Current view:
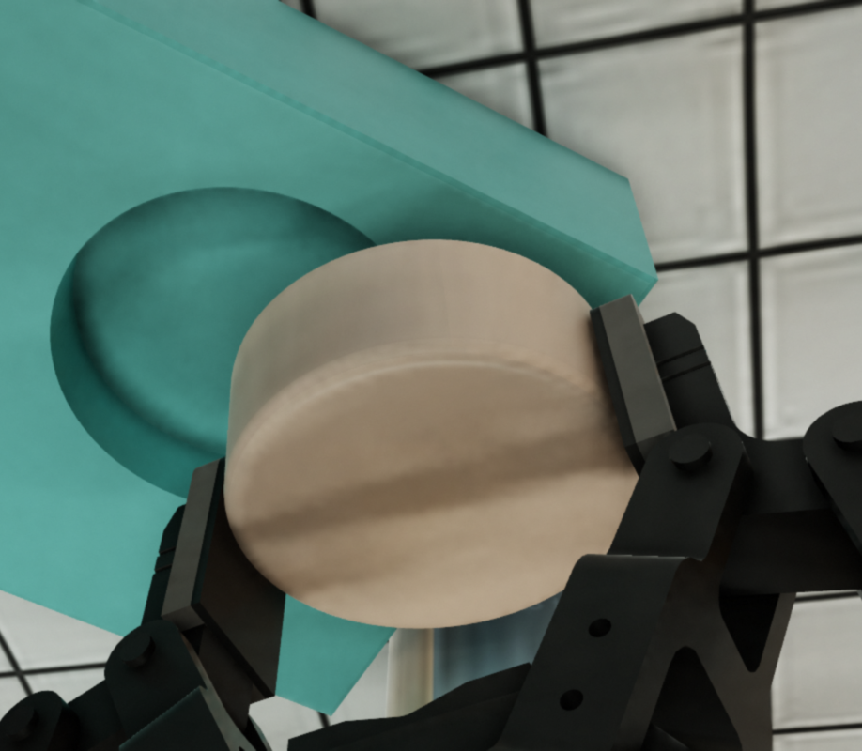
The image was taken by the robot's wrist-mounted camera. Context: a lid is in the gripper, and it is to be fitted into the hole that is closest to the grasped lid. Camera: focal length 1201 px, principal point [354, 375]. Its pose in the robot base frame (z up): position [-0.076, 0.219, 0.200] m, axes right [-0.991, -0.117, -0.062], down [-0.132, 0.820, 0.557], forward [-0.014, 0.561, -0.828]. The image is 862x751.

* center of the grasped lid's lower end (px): [421, 392]
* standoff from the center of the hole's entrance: 8 mm

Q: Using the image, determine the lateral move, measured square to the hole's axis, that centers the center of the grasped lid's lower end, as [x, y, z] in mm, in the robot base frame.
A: [31.3, 4.1, 0.0]

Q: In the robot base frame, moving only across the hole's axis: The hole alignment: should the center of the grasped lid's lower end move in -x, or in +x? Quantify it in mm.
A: +x, 31 mm

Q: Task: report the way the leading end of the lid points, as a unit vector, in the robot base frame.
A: [0.11, -0.13, -0.99]

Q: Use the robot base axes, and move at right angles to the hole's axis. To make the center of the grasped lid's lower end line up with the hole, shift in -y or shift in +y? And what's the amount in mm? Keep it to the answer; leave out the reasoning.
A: +y, 4 mm

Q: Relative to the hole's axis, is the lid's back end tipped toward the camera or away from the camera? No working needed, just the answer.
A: away

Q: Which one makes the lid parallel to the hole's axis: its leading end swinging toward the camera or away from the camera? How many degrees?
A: away, 8 degrees
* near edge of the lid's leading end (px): [457, 238]
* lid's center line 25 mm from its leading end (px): [433, 504]
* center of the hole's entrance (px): [241, 363]

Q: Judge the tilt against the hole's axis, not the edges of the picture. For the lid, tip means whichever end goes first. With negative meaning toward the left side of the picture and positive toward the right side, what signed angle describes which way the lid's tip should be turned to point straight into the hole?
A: +6°
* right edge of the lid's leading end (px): [605, 404]
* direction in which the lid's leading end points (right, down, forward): [-0.03, -0.67, 0.74]

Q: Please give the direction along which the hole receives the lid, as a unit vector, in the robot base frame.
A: [0.00, 0.00, -1.00]

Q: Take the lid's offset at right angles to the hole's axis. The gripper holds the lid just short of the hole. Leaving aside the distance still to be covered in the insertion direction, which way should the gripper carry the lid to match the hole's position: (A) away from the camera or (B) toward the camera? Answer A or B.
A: A

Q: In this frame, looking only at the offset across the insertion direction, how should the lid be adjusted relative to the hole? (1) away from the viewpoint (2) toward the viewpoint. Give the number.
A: 1
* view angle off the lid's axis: 43 degrees
